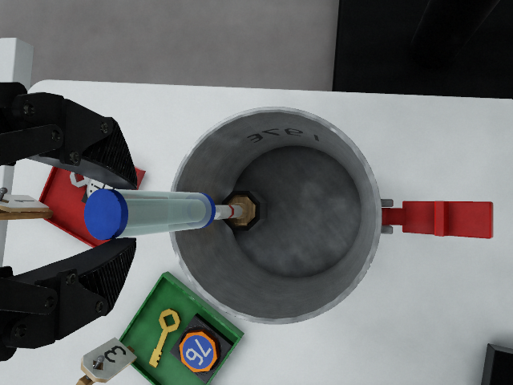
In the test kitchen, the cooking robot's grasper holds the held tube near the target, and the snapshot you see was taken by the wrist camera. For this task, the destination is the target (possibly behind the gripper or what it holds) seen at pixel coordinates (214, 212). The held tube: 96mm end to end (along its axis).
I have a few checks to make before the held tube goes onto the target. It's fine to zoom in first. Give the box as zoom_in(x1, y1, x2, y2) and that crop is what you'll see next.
zoom_in(140, 180, 240, 280)
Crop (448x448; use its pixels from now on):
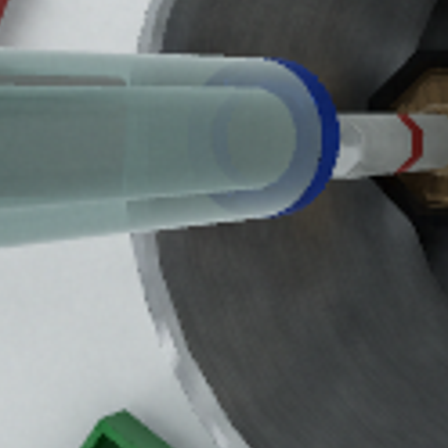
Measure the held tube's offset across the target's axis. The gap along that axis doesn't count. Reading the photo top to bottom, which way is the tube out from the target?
Toward the top
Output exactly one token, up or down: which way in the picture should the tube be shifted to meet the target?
down
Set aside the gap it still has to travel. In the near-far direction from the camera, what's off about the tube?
It's too far from the camera.
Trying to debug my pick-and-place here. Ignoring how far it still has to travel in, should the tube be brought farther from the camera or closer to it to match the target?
Closer
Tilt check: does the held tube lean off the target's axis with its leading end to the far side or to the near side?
Near side
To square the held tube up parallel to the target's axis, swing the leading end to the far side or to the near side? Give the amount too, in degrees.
11° to the far side
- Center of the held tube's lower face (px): [272, 137]
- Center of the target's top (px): [332, 145]
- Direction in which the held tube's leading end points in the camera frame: [0.41, 0.02, 0.91]
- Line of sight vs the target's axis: 20°
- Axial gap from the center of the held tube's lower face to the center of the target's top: 14 mm
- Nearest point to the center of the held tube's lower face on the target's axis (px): [304, 147]
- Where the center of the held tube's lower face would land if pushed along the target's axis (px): [301, 136]
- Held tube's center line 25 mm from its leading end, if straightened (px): [213, 138]
